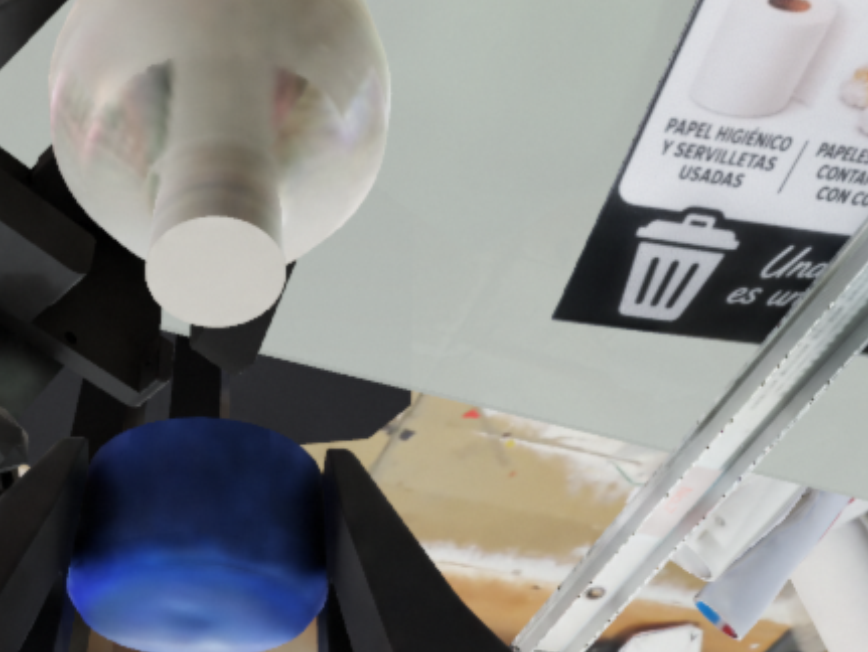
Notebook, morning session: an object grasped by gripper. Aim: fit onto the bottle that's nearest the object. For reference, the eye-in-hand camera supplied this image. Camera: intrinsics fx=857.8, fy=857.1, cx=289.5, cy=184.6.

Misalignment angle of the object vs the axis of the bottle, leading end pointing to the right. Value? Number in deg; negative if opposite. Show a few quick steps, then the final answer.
Leading end at (206, 483)
10 mm back along its center line: (200, 565)
If it were straight, that would be at (203, 558)
The difference has a component of 2.6 px to the left
At about 8.99 px/mm, that's 2.6 / 8.99 = 0.3 mm
Its tail end leans asin(0.3 / 10) = 2° that way, so its leading end points to the right
So: 2

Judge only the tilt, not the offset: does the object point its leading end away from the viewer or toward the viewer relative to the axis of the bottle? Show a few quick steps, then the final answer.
If it were straight, the object would be seen about 51° from end-on
It's seen about 60° from end-on
Its tail end leans 60 - 51 = 9° away from the viewer, so its leading end points toward the viewer
So: Toward

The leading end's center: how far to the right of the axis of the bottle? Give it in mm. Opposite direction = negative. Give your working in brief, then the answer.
Leading end at (206, 483), bottle at (216, 274)
Gap along the axis ≈ 48.4 mm
Pushed straight on, it lands at (215, 247)
Its miss has a component of 1.4 px to the left
Scale that way ≈ 5.89 px/mm
Offset = 1.4 / 5.89 = 0.2 mm
So: -0.2

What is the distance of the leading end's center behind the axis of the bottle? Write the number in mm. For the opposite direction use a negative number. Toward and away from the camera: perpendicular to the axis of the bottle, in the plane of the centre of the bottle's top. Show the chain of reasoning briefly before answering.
Leading end at (206, 483), bottle at (216, 274)
Gap along the axis ≈ 48.4 mm
Pushed straight on, it lands at (215, 247)
Its miss has a component of 27.1 px toward the viewer
Scale that way ≈ 4.69 px/mm
Offset = 27.1 / 4.69 = 5.8 mm
So: -5.8
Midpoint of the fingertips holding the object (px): (205, 482)
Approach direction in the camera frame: [-0.05, -0.53, 0.85]
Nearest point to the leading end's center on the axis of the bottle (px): (206, 514)
